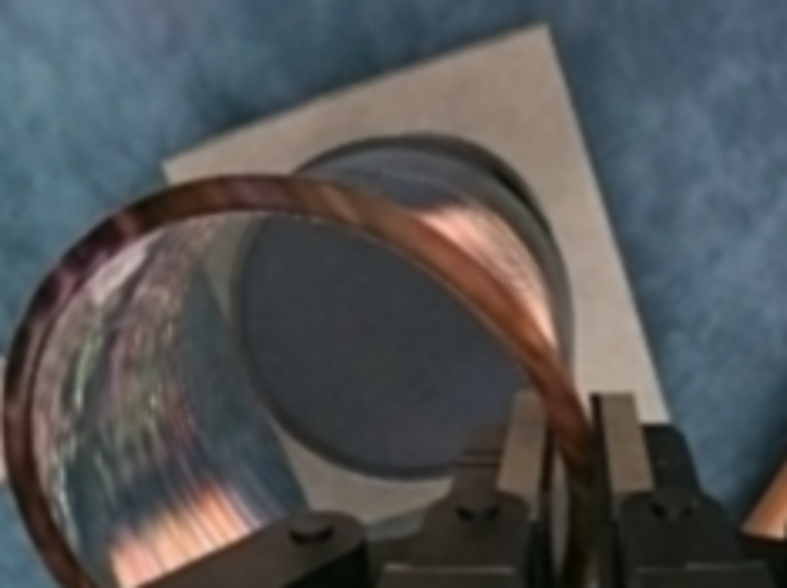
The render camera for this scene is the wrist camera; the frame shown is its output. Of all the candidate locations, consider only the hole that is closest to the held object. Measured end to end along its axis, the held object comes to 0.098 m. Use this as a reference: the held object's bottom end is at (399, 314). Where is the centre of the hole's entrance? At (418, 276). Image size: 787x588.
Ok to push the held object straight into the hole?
Not yet. Swing the held object's back end 8.1° right, pivoting on its leading end. Shift the held object 3 mm right and 8 mm farther from the camera. Then slide it straight in.

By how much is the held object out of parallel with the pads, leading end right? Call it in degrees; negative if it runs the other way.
1.9
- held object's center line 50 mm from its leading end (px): (347, 387)
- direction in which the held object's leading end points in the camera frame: [0.02, -0.29, 0.96]

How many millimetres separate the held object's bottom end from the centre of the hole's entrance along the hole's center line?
Hard to tell from this far: probably 52 to 83 mm. A closer look would help.
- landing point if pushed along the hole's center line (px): (412, 248)
